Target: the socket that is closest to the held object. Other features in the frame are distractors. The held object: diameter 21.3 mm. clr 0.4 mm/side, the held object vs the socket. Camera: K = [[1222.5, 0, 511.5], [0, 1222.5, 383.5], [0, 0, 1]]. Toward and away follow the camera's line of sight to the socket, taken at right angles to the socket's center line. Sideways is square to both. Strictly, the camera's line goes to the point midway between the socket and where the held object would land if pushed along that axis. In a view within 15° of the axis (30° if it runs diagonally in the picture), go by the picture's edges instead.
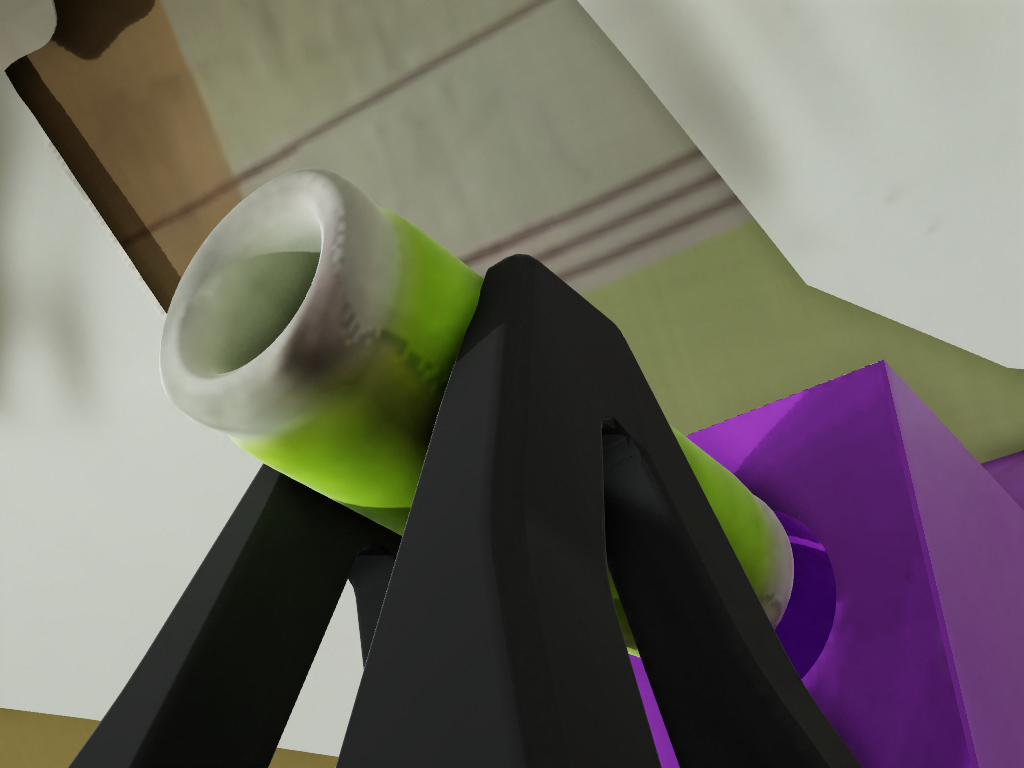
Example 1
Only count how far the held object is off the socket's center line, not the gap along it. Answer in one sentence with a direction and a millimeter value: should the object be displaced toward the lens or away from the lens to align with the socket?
It should be displaced 2.5 mm toward the lens.
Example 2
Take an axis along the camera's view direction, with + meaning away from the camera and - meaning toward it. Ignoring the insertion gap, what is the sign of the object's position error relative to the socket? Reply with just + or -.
+
